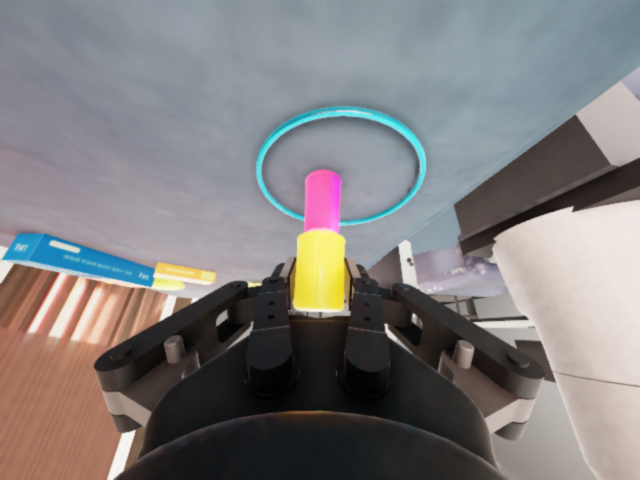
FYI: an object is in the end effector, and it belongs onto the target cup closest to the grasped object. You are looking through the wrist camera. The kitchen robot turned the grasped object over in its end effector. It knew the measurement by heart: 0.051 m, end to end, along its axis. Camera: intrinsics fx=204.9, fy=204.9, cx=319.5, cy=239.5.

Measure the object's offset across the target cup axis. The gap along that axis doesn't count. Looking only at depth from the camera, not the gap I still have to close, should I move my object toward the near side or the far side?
Toward the far side.
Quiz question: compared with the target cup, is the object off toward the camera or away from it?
Toward it
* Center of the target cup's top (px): (321, 236)
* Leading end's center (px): (321, 240)
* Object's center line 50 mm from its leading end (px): (318, 308)
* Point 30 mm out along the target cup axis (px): (320, 272)
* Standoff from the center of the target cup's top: 0.006 m
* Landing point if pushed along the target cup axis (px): (321, 233)
